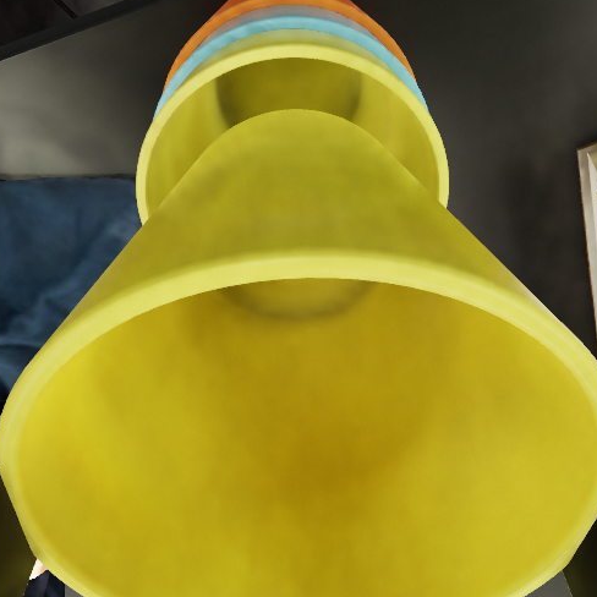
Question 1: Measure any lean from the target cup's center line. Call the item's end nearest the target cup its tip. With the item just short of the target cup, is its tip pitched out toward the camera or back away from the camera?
Back away from the camera
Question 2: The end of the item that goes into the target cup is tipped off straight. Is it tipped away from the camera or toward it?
away
